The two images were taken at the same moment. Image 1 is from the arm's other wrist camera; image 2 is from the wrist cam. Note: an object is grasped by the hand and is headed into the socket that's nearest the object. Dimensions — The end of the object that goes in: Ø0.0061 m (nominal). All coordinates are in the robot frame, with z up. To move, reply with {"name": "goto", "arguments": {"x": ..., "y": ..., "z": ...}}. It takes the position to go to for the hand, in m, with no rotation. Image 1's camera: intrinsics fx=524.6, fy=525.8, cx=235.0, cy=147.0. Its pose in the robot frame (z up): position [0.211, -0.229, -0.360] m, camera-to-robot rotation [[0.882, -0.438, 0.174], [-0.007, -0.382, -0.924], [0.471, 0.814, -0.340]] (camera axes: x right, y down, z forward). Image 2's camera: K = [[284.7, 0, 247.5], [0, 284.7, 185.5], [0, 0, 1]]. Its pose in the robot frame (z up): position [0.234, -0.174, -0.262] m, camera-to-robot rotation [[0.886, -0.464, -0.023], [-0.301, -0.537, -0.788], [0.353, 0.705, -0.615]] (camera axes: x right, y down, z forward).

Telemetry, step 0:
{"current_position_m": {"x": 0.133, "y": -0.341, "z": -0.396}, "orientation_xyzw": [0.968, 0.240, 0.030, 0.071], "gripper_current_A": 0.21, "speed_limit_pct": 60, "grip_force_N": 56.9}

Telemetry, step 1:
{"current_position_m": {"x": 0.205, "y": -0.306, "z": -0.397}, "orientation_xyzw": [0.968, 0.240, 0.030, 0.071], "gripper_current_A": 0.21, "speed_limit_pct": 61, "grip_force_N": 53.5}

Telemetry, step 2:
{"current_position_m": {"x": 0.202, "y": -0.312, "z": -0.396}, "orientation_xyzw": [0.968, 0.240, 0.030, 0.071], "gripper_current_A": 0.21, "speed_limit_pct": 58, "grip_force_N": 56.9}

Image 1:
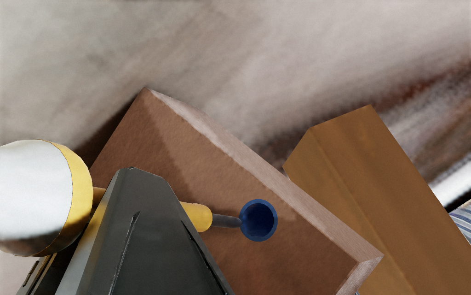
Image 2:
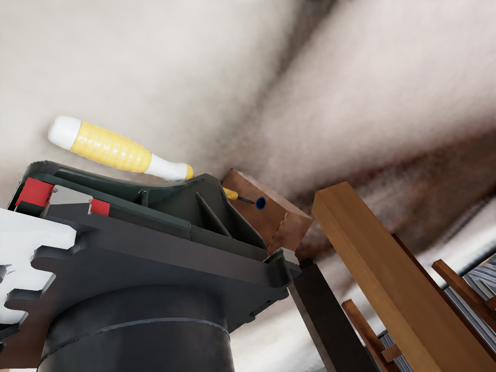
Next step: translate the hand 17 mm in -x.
{"name": "goto", "arguments": {"x": 0.185, "y": -0.312, "z": -0.396}}
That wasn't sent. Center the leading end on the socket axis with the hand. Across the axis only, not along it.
{"name": "goto", "arguments": {"x": 0.204, "y": -0.311, "z": -0.395}}
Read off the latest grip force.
56.9 N
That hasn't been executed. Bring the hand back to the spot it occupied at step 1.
{"name": "goto", "arguments": {"x": 0.205, "y": -0.306, "z": -0.397}}
